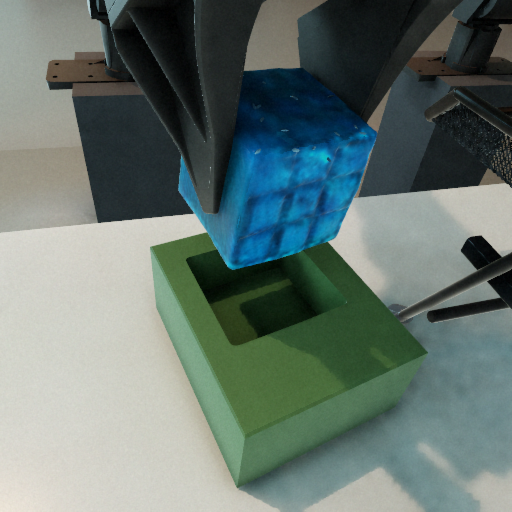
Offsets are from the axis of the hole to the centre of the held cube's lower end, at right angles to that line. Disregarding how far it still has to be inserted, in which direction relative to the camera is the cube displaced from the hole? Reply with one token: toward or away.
away

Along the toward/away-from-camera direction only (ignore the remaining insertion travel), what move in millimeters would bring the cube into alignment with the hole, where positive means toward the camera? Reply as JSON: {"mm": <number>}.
{"mm": 10.3}

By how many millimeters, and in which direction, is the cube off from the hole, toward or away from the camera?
10.3 mm away from the camera

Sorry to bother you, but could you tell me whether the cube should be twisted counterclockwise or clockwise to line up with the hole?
Clockwise

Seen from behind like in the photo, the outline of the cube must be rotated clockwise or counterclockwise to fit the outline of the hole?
clockwise

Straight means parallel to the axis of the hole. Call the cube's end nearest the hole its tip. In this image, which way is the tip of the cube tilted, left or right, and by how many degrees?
Left, 6 degrees

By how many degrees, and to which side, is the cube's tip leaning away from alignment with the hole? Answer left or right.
6 degrees, left

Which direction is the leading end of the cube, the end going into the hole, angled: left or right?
left

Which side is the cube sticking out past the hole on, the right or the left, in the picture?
left

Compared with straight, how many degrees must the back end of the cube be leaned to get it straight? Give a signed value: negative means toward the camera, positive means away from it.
+4°
